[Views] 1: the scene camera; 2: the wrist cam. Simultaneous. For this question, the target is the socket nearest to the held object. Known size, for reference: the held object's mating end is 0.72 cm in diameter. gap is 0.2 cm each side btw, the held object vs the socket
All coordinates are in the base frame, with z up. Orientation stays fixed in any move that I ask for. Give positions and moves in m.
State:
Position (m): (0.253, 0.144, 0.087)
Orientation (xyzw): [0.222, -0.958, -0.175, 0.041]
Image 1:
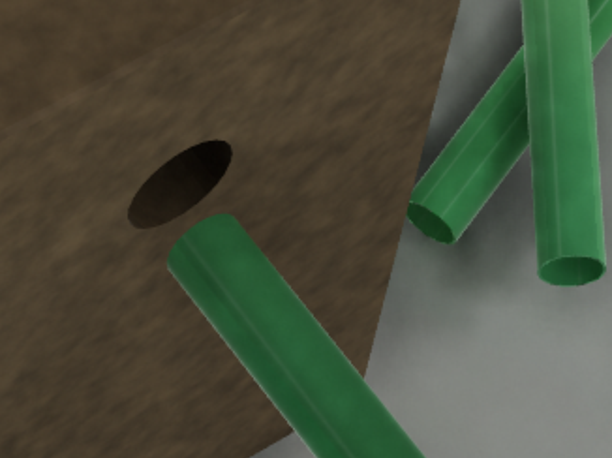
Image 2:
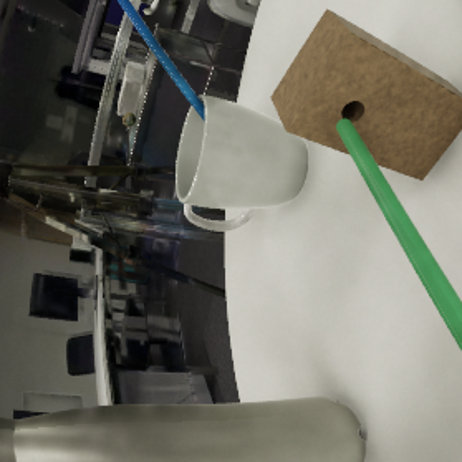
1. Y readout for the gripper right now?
0.144

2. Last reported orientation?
[0.222, -0.958, -0.175, 0.041]
